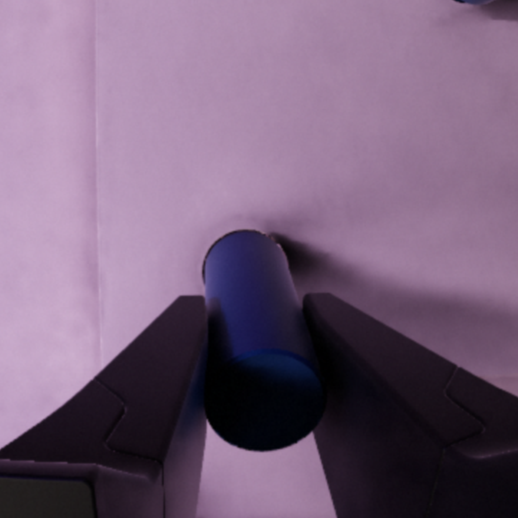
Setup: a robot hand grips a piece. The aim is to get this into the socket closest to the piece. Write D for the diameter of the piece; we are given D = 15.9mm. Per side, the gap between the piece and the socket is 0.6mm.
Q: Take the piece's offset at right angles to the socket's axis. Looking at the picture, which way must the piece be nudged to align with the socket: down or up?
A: Down
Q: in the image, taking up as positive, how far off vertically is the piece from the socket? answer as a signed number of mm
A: +1.6 mm
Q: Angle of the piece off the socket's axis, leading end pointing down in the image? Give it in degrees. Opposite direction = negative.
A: -9
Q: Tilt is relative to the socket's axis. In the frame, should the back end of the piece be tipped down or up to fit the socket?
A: up
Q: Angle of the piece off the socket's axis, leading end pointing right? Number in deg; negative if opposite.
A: -3
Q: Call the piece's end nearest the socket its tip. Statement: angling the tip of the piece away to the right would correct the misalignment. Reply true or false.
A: true
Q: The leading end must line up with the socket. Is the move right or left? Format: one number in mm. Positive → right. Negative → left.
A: +0.1
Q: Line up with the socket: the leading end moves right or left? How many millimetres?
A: right, 0.1 mm
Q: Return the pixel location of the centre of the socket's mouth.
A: [245, 272]
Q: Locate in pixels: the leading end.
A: [245, 269]
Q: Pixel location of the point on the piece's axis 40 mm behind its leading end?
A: [260, 369]
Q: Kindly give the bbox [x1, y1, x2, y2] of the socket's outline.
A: [203, 230, 288, 313]
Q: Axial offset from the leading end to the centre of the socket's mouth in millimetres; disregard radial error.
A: Can't tell exactly from nearly end-on: about 0 to 15 mm. A look from the side would settle it.
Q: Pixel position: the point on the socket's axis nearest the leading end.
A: [245, 277]
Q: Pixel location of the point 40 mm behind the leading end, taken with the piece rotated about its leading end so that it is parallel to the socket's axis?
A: [248, 327]
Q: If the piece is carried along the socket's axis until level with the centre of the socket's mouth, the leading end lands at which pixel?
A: [245, 264]
